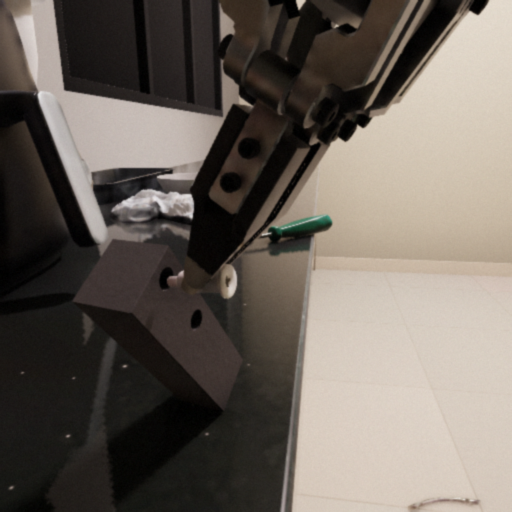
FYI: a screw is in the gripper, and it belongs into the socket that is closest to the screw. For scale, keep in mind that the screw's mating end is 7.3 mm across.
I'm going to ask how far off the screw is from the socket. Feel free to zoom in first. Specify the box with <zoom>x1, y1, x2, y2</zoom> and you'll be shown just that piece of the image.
<zoom>140, 220, 250, 330</zoom>
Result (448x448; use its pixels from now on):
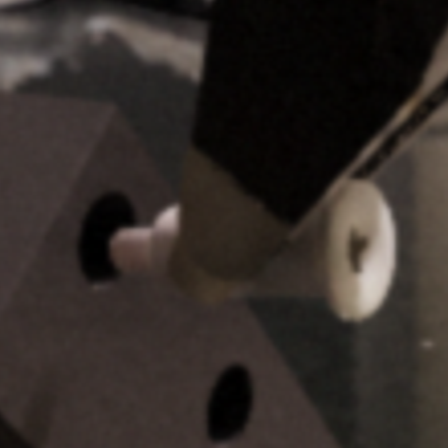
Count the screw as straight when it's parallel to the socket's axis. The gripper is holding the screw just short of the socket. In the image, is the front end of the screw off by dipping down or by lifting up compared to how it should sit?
down
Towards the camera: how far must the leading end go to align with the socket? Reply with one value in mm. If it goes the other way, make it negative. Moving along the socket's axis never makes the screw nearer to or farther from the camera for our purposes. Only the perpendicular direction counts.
-2.0
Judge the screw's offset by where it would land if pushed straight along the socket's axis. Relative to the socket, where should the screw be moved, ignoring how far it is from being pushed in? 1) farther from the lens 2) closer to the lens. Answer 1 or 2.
1
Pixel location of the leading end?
[120, 250]
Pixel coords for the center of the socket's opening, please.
[108, 239]
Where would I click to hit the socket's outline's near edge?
[79, 235]
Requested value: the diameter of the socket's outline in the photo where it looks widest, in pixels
98
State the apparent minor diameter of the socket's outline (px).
57
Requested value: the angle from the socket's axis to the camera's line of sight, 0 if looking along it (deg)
55
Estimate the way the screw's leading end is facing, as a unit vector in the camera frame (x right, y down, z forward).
[-0.90, 0.03, 0.43]
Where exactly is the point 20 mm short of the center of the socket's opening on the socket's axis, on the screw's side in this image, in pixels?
[311, 271]
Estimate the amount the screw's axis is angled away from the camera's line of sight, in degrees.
53
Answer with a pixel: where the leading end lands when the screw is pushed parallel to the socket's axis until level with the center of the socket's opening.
[93, 246]
